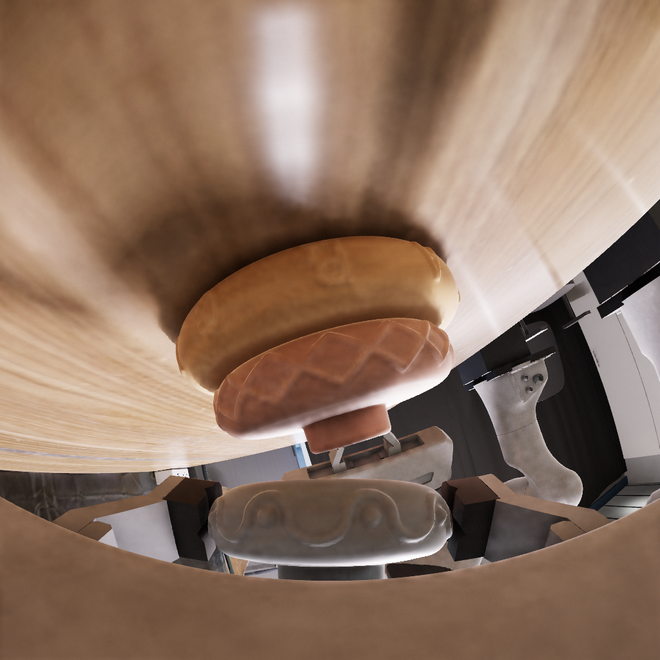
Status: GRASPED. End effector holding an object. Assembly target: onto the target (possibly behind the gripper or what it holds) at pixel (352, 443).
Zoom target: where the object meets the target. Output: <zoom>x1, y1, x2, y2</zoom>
<zoom>140, 310, 460, 630</zoom>
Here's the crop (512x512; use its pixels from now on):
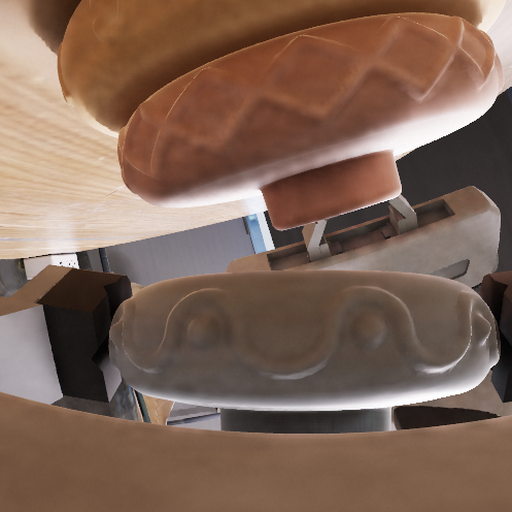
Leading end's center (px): (304, 303)
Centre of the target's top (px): (339, 214)
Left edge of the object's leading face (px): (148, 300)
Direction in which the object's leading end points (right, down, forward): [-0.01, -0.77, 0.64]
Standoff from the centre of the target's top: 0.0130 m
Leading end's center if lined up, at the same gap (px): (358, 277)
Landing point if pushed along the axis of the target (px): (283, 230)

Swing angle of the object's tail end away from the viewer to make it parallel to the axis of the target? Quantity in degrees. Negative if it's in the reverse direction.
+20

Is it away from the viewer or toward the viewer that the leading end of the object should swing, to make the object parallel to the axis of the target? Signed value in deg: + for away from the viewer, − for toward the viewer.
-20

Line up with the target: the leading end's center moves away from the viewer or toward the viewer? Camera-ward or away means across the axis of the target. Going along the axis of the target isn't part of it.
Away

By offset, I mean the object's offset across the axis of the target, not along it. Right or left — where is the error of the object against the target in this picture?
Left
